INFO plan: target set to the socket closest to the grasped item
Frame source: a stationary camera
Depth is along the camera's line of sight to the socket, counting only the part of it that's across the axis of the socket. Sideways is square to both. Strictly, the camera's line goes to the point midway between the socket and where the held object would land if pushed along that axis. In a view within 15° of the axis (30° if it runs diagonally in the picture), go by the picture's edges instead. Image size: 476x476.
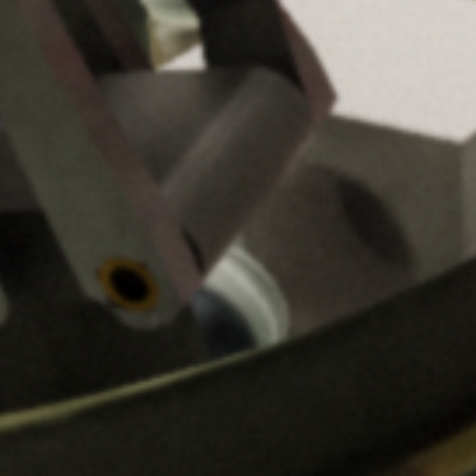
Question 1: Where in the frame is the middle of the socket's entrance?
(328, 258)
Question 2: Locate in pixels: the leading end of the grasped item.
(211, 291)
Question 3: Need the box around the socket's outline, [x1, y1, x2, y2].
[243, 164, 415, 349]
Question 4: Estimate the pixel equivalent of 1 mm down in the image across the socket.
8.7
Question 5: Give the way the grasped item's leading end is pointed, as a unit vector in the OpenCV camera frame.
[0.33, -0.65, 0.68]
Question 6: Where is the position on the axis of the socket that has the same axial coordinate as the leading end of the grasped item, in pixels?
(307, 273)
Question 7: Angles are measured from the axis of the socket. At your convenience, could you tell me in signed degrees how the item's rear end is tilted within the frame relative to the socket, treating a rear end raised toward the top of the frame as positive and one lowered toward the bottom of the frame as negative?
-17°
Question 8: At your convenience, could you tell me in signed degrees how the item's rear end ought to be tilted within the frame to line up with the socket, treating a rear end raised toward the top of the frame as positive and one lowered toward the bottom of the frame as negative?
+17°
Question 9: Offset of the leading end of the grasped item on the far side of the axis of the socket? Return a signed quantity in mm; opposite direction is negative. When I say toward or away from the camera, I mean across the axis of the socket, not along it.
13
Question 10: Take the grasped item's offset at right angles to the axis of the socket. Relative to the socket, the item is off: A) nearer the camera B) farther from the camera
B
